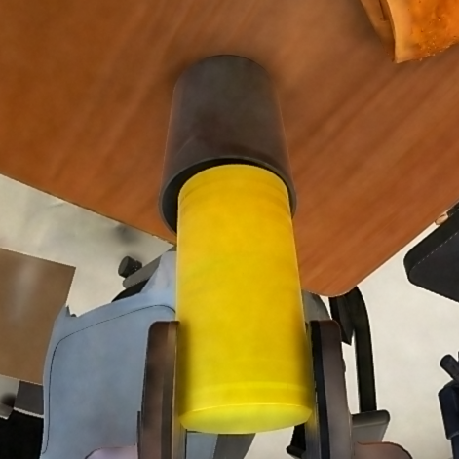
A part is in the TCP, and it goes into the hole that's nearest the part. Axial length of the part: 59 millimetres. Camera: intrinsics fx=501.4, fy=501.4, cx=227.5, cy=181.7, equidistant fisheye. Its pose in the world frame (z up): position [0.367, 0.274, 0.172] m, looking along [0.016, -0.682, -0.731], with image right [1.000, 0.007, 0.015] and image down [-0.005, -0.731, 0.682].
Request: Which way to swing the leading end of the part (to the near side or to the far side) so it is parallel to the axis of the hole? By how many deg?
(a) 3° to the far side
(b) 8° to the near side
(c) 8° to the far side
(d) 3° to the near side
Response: c
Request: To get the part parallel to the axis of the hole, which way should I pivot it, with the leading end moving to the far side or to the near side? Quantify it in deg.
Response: far side, 8°
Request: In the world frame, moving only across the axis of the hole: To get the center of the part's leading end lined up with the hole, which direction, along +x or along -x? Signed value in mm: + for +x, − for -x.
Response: -1.2
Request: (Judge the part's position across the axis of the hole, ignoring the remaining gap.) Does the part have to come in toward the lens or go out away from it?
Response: out
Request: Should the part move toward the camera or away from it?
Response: away
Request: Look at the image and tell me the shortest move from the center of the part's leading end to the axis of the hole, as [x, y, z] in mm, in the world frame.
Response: [-1.2, -18.2, 0.0]
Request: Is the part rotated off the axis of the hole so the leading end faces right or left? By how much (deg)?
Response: left, 1°
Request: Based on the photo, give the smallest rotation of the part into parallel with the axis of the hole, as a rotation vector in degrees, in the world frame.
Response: [-8, -1, 0]
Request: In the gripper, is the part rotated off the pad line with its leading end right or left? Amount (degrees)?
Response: left, 2°
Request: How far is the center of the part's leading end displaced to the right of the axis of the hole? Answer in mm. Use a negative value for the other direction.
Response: 1.7
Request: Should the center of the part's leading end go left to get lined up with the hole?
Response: yes
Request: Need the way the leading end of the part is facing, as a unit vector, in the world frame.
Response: [-0.02, 0.13, -0.99]
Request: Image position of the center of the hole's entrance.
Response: (227, 208)
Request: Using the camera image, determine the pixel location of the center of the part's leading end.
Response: (233, 199)
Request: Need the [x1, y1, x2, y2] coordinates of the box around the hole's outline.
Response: [162, 158, 292, 250]
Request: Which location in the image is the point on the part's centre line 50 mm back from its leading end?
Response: (243, 380)
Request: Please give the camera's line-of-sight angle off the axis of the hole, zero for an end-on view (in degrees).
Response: 46°
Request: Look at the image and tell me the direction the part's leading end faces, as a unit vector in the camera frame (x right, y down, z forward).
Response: [-0.04, -0.77, 0.63]
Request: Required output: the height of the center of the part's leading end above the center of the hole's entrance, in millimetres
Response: 14.3 mm
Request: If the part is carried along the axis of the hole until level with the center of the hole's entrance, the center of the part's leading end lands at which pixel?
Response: (232, 165)
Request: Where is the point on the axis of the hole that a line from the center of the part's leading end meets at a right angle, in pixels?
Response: (228, 243)
